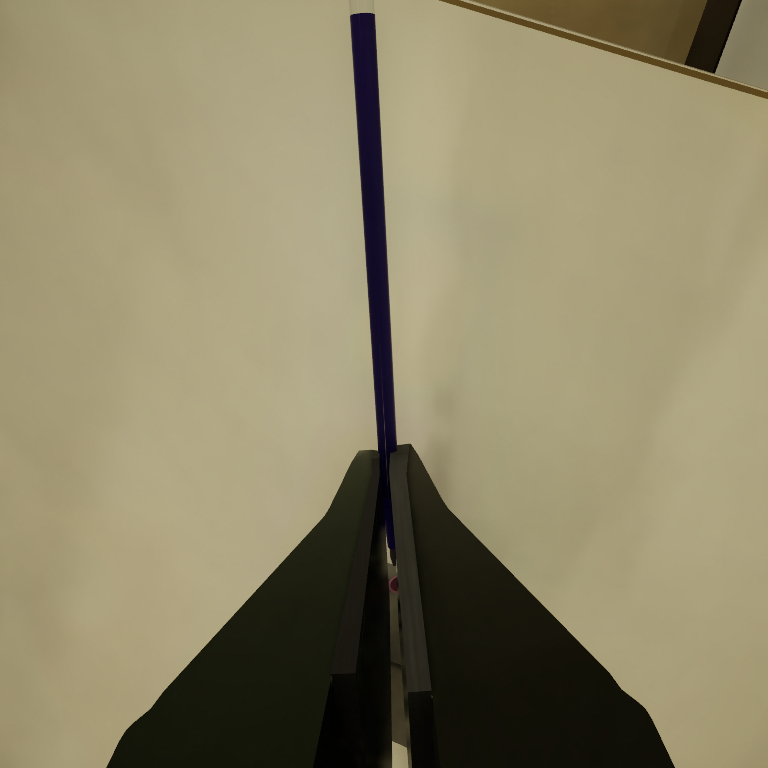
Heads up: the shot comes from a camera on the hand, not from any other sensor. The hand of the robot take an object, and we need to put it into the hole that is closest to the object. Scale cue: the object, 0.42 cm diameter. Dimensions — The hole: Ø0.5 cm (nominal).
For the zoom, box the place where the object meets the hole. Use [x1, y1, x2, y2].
[300, 450, 500, 650]
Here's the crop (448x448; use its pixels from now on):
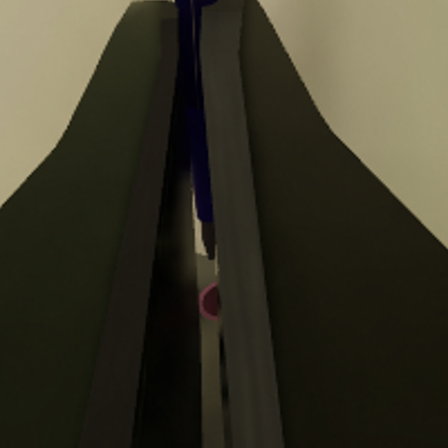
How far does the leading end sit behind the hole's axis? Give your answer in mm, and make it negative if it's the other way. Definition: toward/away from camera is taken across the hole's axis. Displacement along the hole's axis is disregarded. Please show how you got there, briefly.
Leading end at (211, 258), hole at (225, 299)
Gap along the axis ≈ 8.4 mm
Pushed straight in, it lands at (226, 318)
Its miss has a component of 18.9 px toward the viewer
Scale that way ≈ 6.79 px/mm
Offset = 18.9 / 6.79 = 2.8 mm
Final answer: -2.8
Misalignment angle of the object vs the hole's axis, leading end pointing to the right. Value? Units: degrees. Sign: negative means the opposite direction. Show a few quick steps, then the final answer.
Leading end at (211, 258)
20 mm back along its center line: (201, 92)
If it were straight, that would be at (172, 100)
The difference has a component of 30.2 px to the right
At about 10.3 px/mm, that's 30.2 / 10.3 = 2.9 mm
Its tail end leans asin(2.9 / 20) = 8° that way, so its leading end points to the left
Final answer: -8
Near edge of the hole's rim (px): (229, 316)
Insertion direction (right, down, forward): [0.19, 0.89, 0.41]
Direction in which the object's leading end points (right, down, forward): [0.05, 0.92, 0.38]
